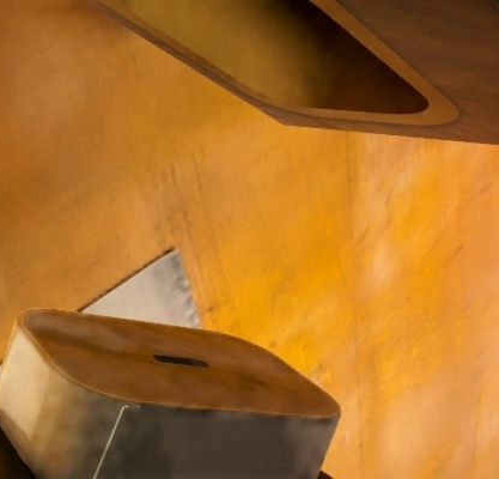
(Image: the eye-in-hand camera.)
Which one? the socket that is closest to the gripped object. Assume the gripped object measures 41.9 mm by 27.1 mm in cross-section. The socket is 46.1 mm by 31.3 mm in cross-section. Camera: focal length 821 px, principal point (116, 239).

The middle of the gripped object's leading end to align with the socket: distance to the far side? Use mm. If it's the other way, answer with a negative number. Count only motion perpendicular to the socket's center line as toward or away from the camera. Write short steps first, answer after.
Leading end at (181, 360), socket at (276, 54)
Gap along the axis ≈ 44.4 mm
Pushed straight in, it lands at (281, 35)
Its miss has a component of 19.3 px to the near side
Scale that way ≈ 2.37 px/mm
Offset = 19.3 / 2.37 = 8.1 mm
So: 8.1
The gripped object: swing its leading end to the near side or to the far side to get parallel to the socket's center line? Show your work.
If it were straight, the gripped object would be seen about 94° from end-on
It's seen about 108° from end-on
Its back end leans 108 - 94 = 14° to the far side, so its leading end points to the near side
So: Far side
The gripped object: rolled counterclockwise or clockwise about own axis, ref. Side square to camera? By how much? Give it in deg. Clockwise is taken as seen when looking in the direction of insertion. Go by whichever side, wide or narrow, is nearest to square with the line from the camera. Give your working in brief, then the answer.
Across its leading end, its midline runs from (33, 343) to (304, 374)
Square to the camera, that would run from (30, 307) to (339, 415)
So it's rolled about 36° clockwise
So: Clockwise, 36°
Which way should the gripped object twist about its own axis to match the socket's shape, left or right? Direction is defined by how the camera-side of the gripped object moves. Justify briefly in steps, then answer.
Across its leading end, its midline runs from (33, 343) to (304, 374)
Matched to the socket, that would run from (53, 363) to (279, 358)
So it's rolled about 14° left
So: Right
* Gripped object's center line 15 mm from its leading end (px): (147, 463)
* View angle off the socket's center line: 73°
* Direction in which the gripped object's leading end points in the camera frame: [0.29, -0.94, -0.20]
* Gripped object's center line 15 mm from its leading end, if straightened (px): (146, 473)
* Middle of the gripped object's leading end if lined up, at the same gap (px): (183, 356)
